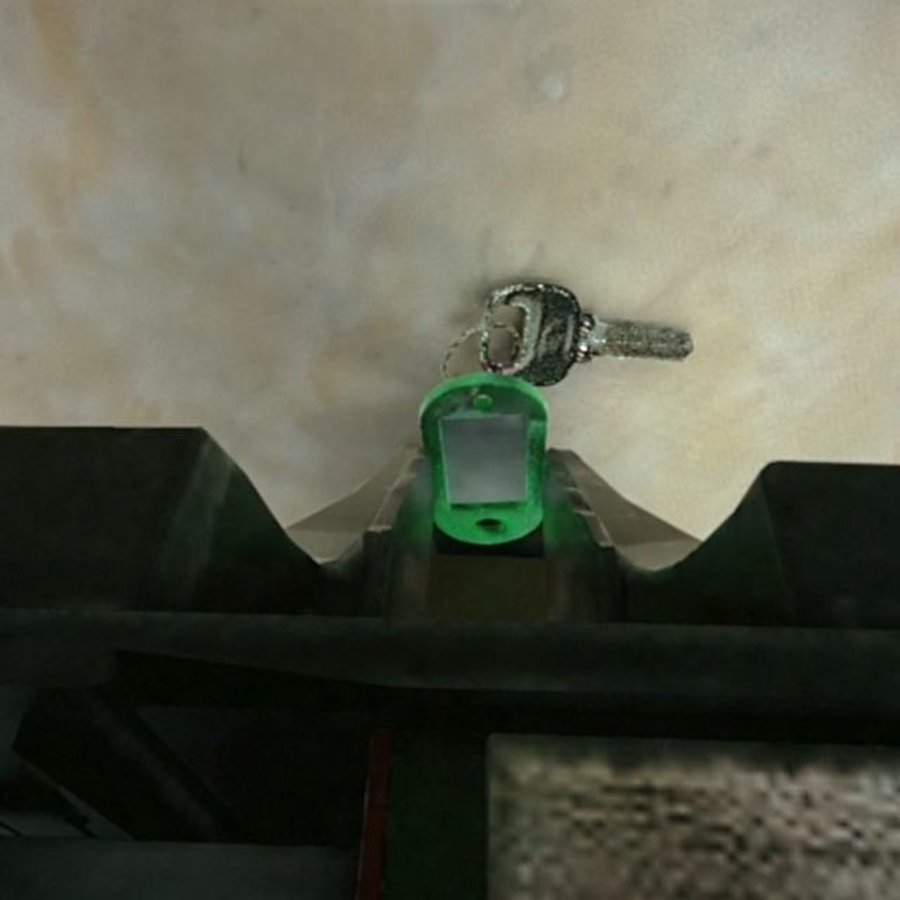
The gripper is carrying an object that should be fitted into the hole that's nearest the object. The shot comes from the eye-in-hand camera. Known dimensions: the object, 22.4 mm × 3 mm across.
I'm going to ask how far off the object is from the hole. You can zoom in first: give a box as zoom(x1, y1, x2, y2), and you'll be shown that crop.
zoom(360, 380, 630, 650)
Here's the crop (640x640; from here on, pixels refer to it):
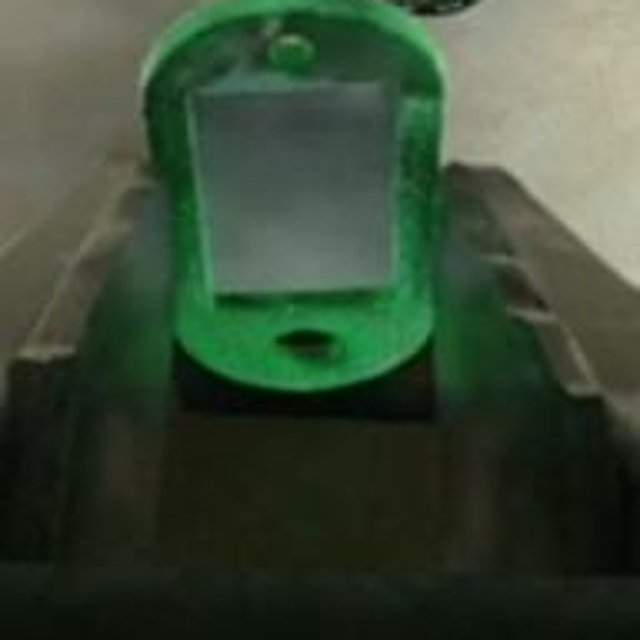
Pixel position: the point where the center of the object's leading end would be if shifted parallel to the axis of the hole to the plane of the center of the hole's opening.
(308, 393)
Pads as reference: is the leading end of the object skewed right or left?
right
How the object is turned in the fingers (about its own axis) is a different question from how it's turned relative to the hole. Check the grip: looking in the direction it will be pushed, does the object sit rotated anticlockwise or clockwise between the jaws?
It sits rotated anticlockwise between the jaws.
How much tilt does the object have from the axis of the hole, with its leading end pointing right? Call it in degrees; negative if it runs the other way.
-1
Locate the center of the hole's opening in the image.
(304, 396)
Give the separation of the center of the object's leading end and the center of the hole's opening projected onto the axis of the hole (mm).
2.8
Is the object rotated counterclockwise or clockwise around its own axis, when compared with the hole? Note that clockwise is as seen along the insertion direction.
counterclockwise
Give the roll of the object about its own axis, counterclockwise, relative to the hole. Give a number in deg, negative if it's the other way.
6
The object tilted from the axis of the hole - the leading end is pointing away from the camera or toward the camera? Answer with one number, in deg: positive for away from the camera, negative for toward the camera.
-5
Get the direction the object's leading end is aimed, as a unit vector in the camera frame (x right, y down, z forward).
[0.06, 0.62, 0.78]
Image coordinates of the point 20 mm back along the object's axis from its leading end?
(300, 244)
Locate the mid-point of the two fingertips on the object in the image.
(301, 144)
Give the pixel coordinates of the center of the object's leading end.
(307, 378)
